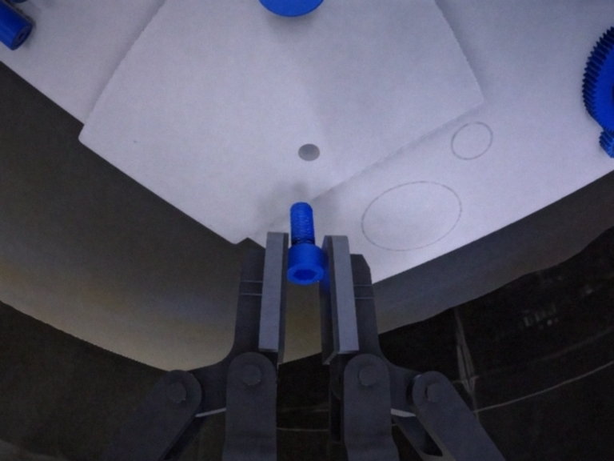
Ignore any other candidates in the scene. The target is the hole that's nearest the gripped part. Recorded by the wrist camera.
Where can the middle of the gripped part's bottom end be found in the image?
(301,209)
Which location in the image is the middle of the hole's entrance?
(309,152)
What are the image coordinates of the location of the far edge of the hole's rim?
(308,161)
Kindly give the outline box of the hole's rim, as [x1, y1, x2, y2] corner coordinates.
[298, 144, 319, 161]
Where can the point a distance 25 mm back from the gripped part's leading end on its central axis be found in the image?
(305,266)
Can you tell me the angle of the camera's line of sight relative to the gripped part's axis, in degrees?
48 deg
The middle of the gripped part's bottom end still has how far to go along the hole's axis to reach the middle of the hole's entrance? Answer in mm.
27.5 mm
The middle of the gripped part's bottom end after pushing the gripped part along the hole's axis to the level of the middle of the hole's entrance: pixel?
(302,163)
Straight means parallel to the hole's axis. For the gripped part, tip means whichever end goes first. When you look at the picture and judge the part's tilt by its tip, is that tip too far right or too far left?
The tip is too far left.
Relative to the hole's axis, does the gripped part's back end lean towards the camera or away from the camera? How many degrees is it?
away, 1 deg
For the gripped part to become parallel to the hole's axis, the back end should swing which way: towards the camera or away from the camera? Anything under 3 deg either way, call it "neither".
neither
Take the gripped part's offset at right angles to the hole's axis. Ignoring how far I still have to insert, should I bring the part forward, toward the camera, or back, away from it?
I should bring it forward.
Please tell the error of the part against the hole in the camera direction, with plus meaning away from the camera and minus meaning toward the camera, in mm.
+5.8 mm
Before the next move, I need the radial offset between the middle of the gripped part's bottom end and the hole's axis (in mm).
6.5 mm
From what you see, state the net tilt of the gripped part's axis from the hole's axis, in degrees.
4 deg
